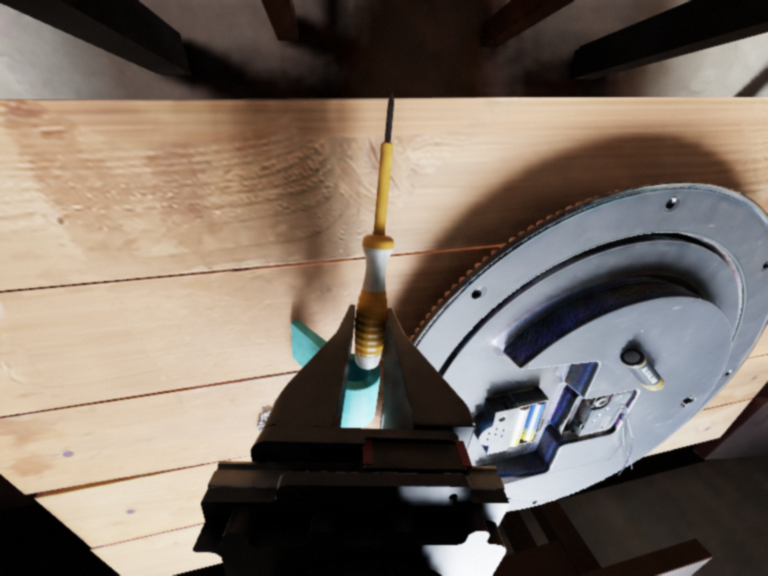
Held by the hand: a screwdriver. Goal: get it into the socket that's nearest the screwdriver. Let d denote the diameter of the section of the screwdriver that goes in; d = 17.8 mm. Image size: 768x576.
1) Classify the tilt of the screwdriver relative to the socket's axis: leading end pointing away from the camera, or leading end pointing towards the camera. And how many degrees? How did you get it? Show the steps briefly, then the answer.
If it were straight, the screwdriver would be seen about 49° from end-on
It's seen about 57° from end-on
Its rear end leans 57 - 49 = 8° away from the camera, so its leading end points towards the camera
So: towards, 8°
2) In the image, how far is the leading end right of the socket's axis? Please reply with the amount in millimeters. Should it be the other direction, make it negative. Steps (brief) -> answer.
Leading end at (366, 364), socket at (355, 370)
Gap along the axis ≈ 4.2 mm
Pushed straight in, it lands at (366, 370)
Its miss has a component of 11.2 px right
Scale that way ≈ 1.66 px/mm
Offset = 11.2 / 1.66 = 6.7 mm
So: +6.7
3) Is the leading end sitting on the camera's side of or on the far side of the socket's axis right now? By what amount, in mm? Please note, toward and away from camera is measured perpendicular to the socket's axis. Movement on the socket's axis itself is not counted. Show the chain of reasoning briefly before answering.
Leading end at (366, 364), socket at (355, 370)
Gap along the axis ≈ 4.2 mm
Pushed straight in, it lands at (366, 370)
Its miss has a component of 0.7 px away from the camera
Scale that way ≈ 1.18 px/mm
Offset = 0.7 / 1.18 = 0.6 mm
So: far side, 0.6 mm
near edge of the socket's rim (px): (353, 381)
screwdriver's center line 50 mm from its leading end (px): (374, 284)
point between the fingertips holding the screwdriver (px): (369, 326)
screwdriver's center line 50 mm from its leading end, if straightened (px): (375, 290)
